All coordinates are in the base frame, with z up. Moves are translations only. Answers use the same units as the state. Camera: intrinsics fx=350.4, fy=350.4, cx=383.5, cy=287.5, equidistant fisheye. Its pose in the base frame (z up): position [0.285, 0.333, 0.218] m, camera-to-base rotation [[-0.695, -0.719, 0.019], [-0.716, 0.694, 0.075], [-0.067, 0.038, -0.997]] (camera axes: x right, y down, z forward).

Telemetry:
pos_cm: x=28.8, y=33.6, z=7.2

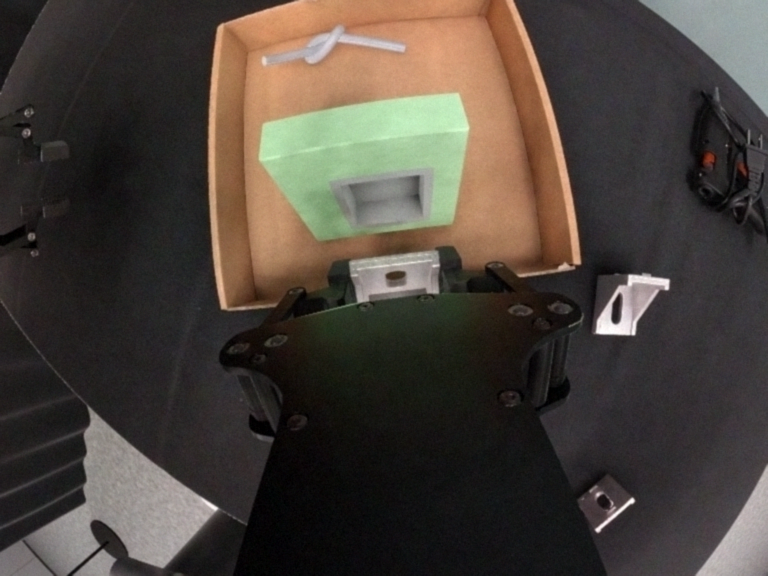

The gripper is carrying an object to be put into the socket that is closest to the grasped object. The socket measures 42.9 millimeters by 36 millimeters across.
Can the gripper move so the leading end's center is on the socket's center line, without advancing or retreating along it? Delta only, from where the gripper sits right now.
x=0.0, y=0.0, z=0.0

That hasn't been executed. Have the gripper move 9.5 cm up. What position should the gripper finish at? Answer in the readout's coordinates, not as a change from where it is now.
x=28.8, y=33.6, z=16.7
